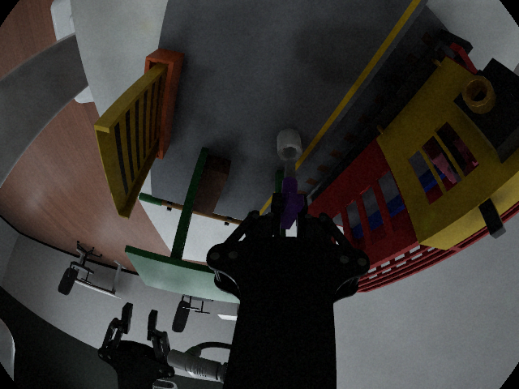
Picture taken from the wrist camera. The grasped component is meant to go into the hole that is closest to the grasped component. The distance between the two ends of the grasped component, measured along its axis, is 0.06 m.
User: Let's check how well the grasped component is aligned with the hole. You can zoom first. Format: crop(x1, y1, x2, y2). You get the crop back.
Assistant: crop(240, 110, 340, 210)
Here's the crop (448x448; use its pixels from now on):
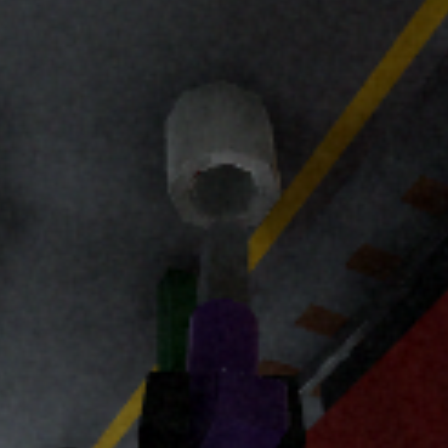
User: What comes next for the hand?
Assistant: Swing the grasped component's back end 3.5° to the right, pivoting on its leading end. Move the grasped component 3 mm toward the viewer. Then push it straight in.
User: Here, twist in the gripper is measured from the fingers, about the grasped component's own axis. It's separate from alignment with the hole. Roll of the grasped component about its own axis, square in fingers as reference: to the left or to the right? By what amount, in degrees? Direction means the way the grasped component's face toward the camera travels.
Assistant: Can't tell exactly from this view: probably between 4.0° right and 34.0° right. A closer look or another angle would help.
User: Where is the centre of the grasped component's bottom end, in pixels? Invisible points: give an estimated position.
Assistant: (224, 231)
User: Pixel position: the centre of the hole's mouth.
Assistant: (224, 193)
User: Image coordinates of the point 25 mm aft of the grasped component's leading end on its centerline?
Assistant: (223, 323)
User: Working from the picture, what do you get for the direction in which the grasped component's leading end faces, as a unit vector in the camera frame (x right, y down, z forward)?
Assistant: [0.11, -0.79, 0.61]
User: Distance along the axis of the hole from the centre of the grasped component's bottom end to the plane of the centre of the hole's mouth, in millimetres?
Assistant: 8 mm
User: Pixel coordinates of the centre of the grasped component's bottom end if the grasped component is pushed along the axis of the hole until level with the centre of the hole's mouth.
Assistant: (222, 205)
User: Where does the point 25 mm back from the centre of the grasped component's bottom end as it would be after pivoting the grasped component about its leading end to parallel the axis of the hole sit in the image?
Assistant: (231, 324)
